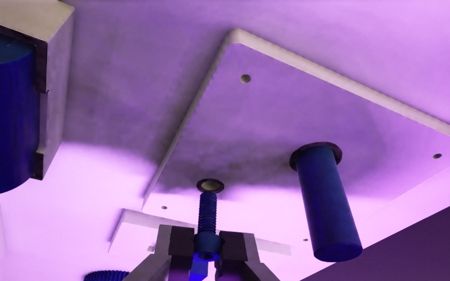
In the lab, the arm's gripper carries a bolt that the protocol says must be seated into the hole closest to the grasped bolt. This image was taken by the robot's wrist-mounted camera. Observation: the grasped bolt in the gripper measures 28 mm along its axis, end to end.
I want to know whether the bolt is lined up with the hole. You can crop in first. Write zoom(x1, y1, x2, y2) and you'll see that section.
zoom(160, 170, 270, 280)
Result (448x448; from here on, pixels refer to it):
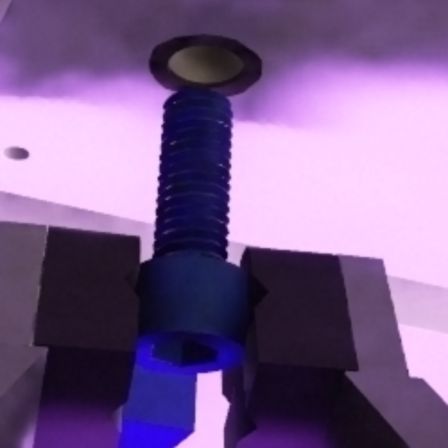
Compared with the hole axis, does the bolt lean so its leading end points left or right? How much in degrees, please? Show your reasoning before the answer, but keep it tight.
Leading end at (198, 106)
20 mm back along its center line: (189, 276)
If it were straight, that would be at (190, 273)
The difference has a component of 0.9 px left
At about 9.69 px/mm, that's 0.9 / 9.69 = 0.1 mm
Its rear end leans asin(0.1 / 20) = 0° that way
Answer: 0°
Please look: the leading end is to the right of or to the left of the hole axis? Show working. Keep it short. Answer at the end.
Leading end at (198, 106), hole at (205, 67)
Gap along the axis ≈ 4.3 mm
Pushed straight in, it lands at (199, 74)
Its miss has a component of 5.4 px left
Scale that way ≈ 8.62 px/mm
Offset = 5.4 / 8.62 = 0.6 mm
Answer: Left
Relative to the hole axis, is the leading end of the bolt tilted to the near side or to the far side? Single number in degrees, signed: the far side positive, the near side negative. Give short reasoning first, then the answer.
If it were straight, the bolt would be seen about 58° from end-on
It's seen about 60° from end-on
Its rear end leans 60 - 58 = 2° to the far side, so its leading end points to the near side
Answer: -2
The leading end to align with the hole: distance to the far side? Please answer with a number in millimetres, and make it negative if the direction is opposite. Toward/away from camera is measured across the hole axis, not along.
-1.5
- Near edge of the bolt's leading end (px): (199, 88)
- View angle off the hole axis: 56°
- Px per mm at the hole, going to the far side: 4.8
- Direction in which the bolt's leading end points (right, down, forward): [0.01, -0.76, 0.65]
